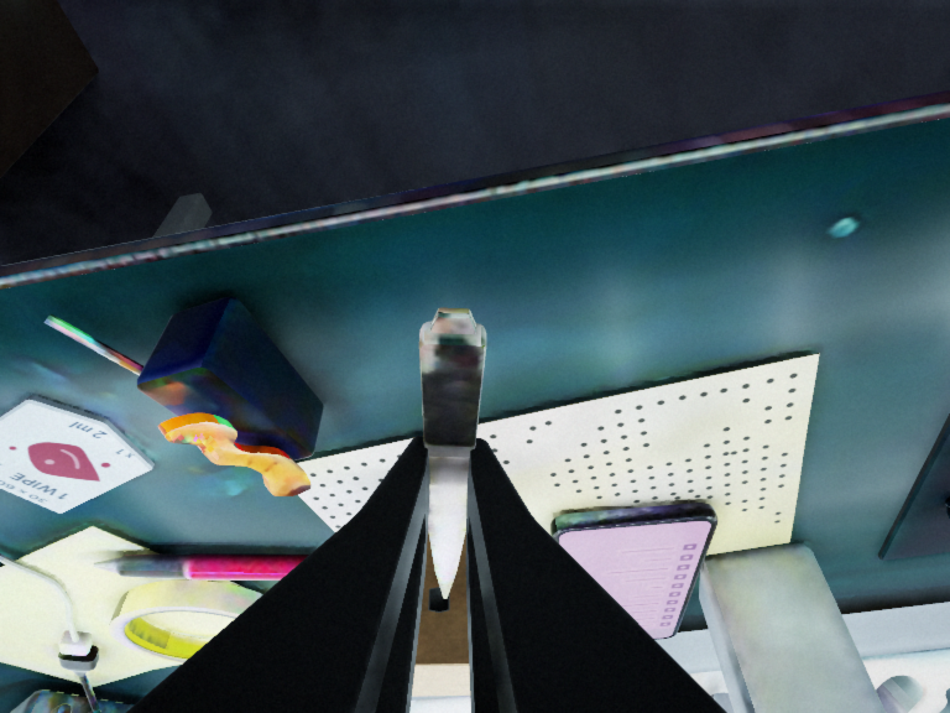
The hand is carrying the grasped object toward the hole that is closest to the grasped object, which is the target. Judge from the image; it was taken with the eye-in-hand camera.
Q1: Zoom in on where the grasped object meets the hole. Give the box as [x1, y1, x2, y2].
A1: [380, 530, 510, 660]
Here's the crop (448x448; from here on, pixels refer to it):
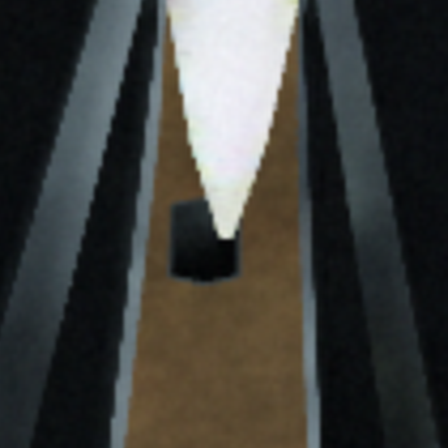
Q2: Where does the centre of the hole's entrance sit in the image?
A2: [205, 240]
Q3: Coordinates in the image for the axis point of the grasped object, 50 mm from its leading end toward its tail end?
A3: [233, 29]
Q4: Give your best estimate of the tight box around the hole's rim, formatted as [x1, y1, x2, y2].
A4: [171, 200, 238, 281]
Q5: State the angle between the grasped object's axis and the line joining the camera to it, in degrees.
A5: 14.2 degrees
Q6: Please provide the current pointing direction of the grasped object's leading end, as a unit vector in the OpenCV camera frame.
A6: [-0.05, 0.59, 0.81]
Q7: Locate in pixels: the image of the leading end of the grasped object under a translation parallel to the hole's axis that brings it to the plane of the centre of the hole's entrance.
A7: [224, 255]
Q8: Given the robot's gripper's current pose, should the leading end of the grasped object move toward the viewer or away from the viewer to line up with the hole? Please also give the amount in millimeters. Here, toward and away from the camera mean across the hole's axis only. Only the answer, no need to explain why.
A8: away, 1 mm
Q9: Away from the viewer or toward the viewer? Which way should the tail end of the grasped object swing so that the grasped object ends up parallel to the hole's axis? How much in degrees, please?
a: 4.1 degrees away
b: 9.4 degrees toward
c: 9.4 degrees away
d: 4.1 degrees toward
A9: c
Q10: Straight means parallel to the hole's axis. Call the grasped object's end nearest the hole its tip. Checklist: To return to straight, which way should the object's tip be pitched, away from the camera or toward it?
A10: The tip should be pitched 9.4° toward the camera.
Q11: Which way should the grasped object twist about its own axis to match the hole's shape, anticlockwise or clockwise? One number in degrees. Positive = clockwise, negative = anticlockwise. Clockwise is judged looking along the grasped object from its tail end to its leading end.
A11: -1.6
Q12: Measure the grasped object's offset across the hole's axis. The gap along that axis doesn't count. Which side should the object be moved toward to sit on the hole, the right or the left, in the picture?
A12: left
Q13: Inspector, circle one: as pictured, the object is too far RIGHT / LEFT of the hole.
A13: Right
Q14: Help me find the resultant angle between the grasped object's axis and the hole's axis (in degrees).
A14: 9.4 degrees
